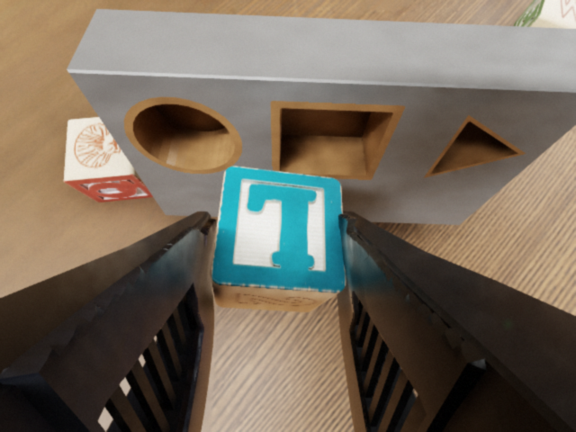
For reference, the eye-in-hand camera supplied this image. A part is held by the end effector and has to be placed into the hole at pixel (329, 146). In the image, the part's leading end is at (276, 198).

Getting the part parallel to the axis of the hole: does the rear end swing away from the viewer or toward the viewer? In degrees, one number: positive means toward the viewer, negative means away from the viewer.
2
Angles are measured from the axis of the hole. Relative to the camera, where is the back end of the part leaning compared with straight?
Away from the camera
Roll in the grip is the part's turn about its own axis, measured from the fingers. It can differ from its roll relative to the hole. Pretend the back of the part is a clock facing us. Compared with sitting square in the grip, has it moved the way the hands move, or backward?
It has moved the way the hands move, 9°.
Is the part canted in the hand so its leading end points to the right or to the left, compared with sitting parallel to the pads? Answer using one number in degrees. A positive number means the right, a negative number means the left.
2
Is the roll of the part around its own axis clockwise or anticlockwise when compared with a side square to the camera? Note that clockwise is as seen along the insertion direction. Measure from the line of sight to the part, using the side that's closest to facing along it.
Clockwise
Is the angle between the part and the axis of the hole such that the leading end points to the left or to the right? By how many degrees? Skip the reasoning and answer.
0 degrees
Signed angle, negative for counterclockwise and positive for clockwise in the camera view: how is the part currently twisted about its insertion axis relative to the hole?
8°
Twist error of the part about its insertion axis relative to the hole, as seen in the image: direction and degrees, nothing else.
clockwise 8°
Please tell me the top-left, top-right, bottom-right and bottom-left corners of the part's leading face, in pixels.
(226, 163), (340, 177), (313, 222), (226, 214)
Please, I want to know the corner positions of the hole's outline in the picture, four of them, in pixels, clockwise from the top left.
(279, 108), (393, 112), (366, 175), (279, 172)
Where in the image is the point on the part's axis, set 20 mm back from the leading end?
(273, 262)
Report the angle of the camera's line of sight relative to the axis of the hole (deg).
51
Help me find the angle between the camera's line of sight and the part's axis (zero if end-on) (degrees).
61
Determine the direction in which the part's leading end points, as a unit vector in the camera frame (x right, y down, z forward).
[0.03, -0.90, 0.43]
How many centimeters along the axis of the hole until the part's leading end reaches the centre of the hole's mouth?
1.9 cm
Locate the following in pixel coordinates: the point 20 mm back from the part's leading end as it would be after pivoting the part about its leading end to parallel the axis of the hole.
(273, 261)
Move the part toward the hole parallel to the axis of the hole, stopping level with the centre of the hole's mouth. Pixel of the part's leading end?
(279, 147)
